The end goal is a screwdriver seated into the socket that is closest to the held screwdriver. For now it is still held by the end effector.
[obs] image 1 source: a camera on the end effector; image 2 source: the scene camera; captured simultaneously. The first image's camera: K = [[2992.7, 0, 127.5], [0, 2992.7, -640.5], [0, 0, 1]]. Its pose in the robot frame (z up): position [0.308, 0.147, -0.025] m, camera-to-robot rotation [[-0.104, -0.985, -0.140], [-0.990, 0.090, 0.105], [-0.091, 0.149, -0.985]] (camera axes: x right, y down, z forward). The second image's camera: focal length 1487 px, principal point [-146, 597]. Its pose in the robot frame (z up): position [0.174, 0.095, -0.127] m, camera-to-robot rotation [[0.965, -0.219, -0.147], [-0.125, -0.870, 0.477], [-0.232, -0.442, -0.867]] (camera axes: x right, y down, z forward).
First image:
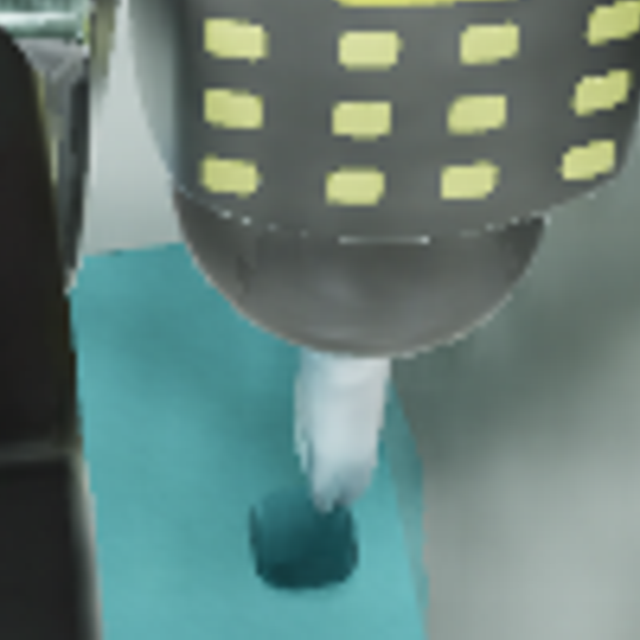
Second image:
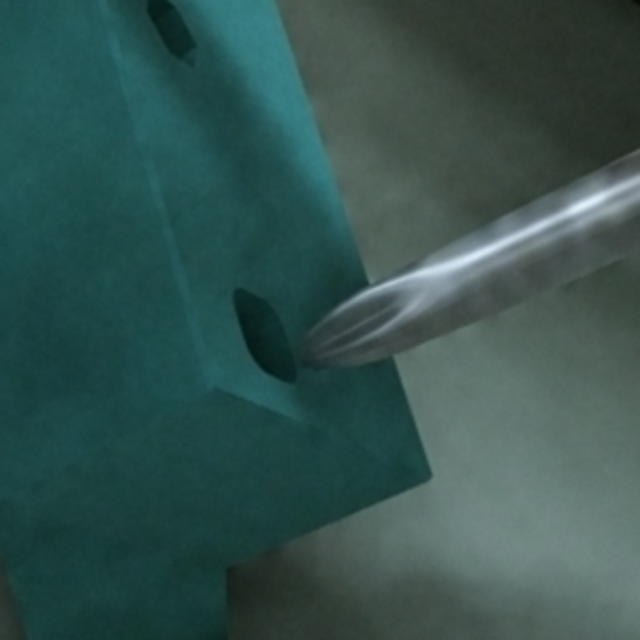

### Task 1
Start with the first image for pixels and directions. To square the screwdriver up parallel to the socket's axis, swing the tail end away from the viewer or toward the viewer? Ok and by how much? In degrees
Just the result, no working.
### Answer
1° away
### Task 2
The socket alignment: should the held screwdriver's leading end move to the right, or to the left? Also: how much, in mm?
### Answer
2.1 mm left
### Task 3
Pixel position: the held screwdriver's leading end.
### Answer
[331, 497]
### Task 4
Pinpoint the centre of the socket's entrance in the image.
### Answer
[303, 538]
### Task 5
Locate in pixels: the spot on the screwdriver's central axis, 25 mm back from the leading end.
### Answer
[347, 318]
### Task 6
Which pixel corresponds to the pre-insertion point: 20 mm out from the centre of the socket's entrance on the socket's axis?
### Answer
[297, 395]
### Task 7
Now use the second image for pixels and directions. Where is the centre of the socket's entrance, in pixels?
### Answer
[265, 335]
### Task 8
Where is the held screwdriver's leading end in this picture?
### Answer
[305, 356]
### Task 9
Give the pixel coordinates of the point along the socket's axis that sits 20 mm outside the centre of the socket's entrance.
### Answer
[512, 202]
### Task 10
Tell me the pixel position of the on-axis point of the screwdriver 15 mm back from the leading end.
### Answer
[491, 268]
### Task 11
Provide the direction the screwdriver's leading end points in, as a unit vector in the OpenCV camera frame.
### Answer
[-0.68, 0.31, 0.67]
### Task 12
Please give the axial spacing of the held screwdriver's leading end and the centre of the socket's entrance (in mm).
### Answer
1.9
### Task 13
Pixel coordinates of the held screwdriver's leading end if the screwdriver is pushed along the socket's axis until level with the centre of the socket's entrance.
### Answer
[284, 367]
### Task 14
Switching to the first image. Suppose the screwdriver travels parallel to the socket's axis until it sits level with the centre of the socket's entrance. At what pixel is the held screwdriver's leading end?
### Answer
[331, 509]
